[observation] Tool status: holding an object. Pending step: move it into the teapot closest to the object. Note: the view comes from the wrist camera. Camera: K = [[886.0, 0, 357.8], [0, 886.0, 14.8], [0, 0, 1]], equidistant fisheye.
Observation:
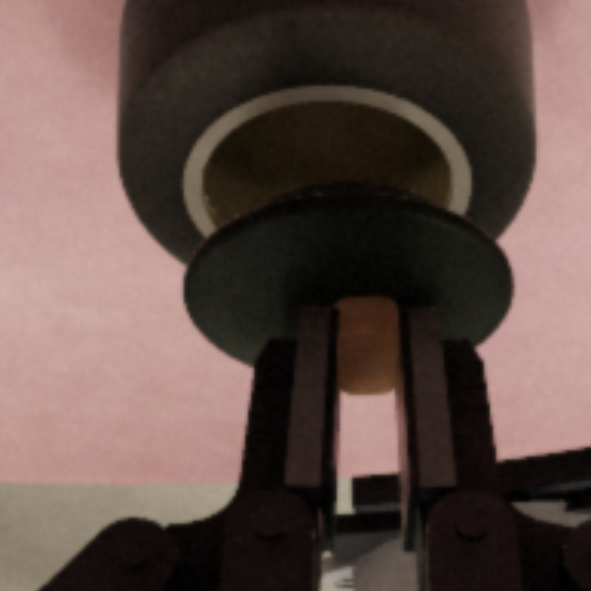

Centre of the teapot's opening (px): (327, 196)
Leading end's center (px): (347, 250)
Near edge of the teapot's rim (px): (324, 100)
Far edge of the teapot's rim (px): (330, 274)
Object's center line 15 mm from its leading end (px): (348, 316)
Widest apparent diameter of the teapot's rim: 251 px
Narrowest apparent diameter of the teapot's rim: 171 px
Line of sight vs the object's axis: 53 degrees
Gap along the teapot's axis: 13.6 mm
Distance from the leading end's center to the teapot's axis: 3.8 mm
